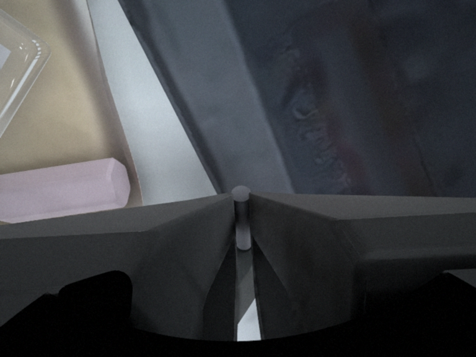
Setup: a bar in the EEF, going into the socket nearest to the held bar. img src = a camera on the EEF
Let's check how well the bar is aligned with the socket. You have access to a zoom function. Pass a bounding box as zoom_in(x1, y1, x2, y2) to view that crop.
zoom_in(190, 190, 290, 290)
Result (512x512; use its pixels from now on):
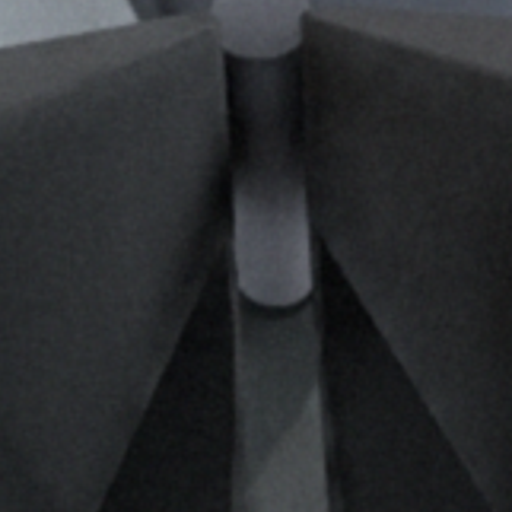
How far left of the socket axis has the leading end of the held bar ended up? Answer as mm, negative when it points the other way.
-0.3
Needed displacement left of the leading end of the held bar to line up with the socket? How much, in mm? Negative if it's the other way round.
+0.3
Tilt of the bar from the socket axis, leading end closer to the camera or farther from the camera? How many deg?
Closer, 1°
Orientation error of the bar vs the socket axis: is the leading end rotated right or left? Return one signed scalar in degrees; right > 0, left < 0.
-1
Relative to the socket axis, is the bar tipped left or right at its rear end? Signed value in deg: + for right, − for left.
+1
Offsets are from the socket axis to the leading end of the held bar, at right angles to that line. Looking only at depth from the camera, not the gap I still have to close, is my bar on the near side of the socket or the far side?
It's on the near side.
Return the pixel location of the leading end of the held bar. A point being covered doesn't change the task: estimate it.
[276, 268]
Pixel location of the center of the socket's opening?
[273, 278]
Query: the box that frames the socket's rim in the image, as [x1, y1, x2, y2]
[227, 237, 318, 320]
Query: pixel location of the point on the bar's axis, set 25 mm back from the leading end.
[260, 34]
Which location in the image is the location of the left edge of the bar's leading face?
[234, 272]
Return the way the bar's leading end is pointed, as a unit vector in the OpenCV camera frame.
[0.05, 0.61, 0.79]
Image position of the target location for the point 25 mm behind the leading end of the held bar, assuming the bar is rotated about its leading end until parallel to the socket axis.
[254, 40]
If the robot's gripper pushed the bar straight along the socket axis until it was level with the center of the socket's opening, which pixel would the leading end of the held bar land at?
[280, 303]
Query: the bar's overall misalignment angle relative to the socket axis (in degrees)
1°
